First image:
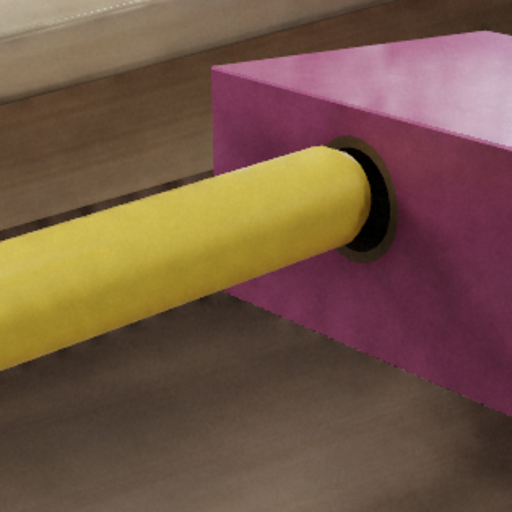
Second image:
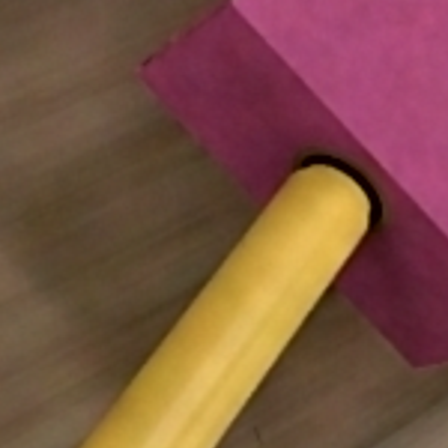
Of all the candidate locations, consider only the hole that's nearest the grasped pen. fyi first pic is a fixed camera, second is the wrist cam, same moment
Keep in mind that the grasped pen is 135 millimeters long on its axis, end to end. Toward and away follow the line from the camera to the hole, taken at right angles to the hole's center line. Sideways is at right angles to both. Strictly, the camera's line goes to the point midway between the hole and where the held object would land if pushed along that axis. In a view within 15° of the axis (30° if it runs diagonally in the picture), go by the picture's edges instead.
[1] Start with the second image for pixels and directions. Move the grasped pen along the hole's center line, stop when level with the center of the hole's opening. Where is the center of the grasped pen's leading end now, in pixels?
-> (342, 184)
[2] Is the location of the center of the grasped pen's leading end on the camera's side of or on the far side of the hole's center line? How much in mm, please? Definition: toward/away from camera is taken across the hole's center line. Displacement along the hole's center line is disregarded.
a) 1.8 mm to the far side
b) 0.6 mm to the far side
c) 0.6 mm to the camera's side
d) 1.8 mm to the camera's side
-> d
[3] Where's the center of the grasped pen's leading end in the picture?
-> (338, 189)
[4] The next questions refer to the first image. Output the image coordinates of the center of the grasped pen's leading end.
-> (344, 189)
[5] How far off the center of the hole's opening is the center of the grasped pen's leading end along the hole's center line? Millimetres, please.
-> 1.2 mm
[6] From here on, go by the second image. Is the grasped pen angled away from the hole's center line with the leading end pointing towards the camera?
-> Yes
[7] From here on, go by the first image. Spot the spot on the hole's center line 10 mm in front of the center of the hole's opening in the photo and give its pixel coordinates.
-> (300, 211)
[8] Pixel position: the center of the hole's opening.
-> (354, 200)
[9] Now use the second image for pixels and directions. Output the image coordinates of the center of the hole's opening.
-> (340, 190)
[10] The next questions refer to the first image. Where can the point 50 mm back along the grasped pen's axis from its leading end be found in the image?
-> (49, 289)
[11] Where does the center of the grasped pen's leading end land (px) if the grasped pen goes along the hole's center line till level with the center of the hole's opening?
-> (350, 188)
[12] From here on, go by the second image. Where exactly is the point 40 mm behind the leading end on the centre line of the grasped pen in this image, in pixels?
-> (190, 392)
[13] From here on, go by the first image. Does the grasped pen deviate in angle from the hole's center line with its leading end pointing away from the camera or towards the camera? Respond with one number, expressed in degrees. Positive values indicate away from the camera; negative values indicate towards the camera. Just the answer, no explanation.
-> 1
